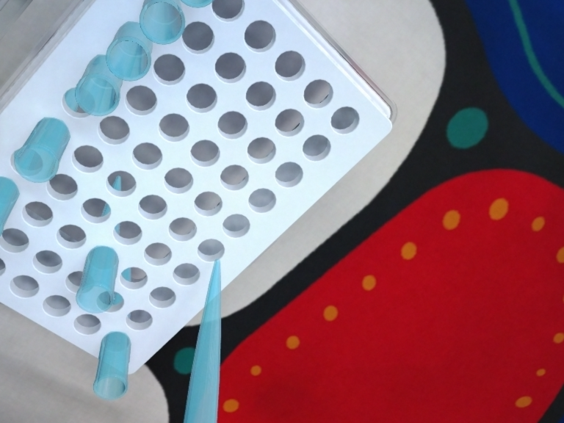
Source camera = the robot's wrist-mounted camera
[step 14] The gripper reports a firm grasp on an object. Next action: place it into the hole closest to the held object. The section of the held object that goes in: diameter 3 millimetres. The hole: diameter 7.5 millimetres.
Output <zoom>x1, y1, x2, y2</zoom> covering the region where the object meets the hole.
<zoom>130, 210, 290, 370</zoom>
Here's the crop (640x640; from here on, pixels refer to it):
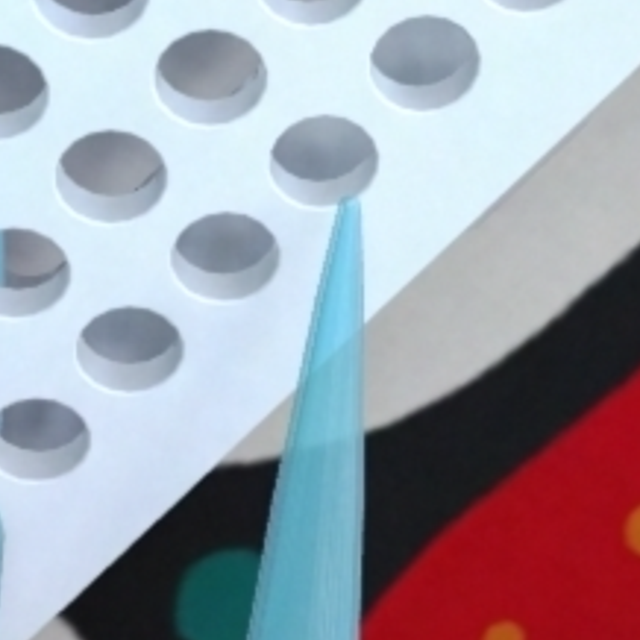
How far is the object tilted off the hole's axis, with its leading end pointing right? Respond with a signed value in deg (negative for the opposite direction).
9
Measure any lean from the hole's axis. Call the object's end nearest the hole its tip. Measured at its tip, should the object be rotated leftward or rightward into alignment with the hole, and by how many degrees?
Leftward, 9°
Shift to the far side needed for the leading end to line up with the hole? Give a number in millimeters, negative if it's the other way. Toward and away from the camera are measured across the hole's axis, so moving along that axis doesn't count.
1
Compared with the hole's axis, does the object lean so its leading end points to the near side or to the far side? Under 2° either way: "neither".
Near side
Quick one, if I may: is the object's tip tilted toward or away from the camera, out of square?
Toward
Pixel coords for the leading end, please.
[350, 203]
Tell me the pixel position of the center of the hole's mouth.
[323, 163]
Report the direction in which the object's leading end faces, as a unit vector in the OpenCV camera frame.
[0.00, -0.65, 0.76]
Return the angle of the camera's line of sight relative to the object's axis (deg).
45
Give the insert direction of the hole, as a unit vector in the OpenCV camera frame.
[-0.15, -0.46, 0.87]
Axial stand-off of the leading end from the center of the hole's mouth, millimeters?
7 mm
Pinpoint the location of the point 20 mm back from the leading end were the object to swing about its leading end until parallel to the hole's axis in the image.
[368, 376]
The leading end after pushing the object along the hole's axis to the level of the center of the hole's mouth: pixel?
[344, 149]
